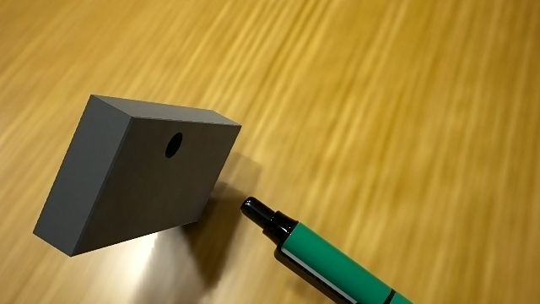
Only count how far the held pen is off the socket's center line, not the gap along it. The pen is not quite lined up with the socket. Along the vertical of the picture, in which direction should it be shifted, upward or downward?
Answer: Upward
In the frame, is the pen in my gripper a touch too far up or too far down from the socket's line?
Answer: down
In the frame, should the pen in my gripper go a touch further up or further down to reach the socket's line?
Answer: up
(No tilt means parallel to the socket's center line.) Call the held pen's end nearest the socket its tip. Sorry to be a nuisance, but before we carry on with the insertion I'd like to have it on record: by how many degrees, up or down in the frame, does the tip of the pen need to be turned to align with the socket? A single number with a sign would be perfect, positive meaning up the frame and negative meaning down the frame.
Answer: -7.3°
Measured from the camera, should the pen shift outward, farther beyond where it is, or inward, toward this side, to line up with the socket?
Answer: Inward
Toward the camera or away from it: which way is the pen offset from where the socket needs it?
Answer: Away
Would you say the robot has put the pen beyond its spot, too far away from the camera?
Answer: Yes
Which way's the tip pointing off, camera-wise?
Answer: Toward the camera.
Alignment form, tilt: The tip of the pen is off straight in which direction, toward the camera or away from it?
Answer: The tip is off straight by 6.9° toward the camera.
